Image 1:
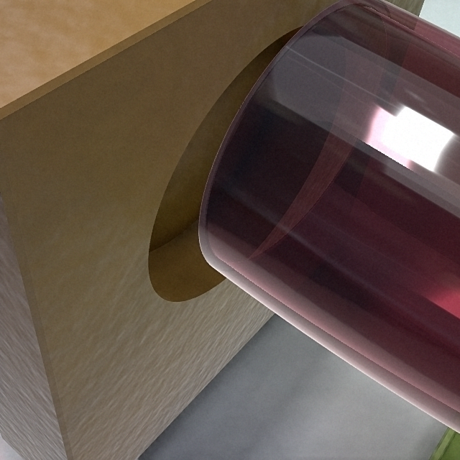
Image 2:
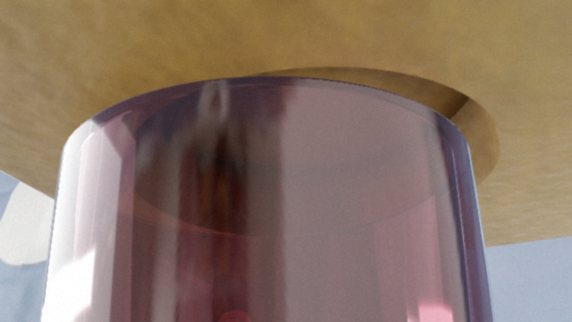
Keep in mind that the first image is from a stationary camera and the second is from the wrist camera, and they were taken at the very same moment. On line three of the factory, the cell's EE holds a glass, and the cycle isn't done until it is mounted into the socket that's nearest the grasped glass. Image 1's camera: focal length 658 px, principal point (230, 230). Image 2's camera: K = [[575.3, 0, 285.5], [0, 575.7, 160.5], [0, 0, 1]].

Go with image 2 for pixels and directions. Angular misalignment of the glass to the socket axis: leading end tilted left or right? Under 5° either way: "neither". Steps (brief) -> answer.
Leading end at (268, 181)
20 mm back along its center line: (269, 283)
If it were straight, that would be at (270, 282)
The difference has a component of 1.2 px left
At about 5.53 px/mm, that's 1.2 / 5.53 = 0.2 mm
Its back end leans asin(0.2 / 20) = 1° that way, so its leading end points right
Final answer: neither
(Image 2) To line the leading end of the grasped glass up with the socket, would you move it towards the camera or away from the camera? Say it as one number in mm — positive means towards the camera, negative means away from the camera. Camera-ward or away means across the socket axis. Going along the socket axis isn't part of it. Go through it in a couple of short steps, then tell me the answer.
Image 2: leading end at (268, 181), socket at (311, 176)
Image 1: leading end at (302, 143), socket at (256, 172)
Let g be the gap along the axis, d the offset away from image 2's camera, and s the offset to the right in image 2
s ≈ -8.9 mm
In image 2 it looks 0.5 mm out along the axis: 0.9 g + 0.43 d + 0.02 s = 0.5
In image 1 it looks 5.9 mm out along the axis: 0.93 g - 0.32 d + 0.19 s = 5.9
Solving: g = 5.1 mm, d = -9.0 mm
Final answer: -9.0
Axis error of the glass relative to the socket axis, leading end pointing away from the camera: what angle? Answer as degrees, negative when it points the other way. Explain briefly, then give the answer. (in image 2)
If it were straight, the glass would be seen about 65° from end-on
It's seen about 68° from end-on
Its back end leans 68 - 65 = 3° away from the camera, so its leading end points towards the camera
Final answer: -3
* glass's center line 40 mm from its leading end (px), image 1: (442, 228)
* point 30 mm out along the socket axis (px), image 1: (357, 236)
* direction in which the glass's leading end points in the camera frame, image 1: [-0.75, -0.53, 0.40]
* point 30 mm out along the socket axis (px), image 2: (319, 319)
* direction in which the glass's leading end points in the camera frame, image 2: [-0.02, -0.91, 0.41]
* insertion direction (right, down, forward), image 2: [-0.03, -0.89, 0.46]
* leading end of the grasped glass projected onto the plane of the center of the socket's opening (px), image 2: (267, 158)
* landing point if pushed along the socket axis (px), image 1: (285, 134)
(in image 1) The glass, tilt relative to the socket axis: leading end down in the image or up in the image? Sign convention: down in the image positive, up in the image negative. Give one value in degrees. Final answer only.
-1
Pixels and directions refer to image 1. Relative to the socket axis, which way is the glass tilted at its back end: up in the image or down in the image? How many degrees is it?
down, 1°
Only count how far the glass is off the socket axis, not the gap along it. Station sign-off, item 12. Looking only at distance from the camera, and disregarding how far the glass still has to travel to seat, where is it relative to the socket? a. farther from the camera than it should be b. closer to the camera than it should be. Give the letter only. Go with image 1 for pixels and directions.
a
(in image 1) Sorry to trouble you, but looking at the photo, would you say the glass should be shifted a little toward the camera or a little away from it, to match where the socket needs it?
toward
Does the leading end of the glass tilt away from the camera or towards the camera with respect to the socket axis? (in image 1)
away
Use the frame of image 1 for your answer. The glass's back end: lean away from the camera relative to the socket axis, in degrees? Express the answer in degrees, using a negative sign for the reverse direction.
-3
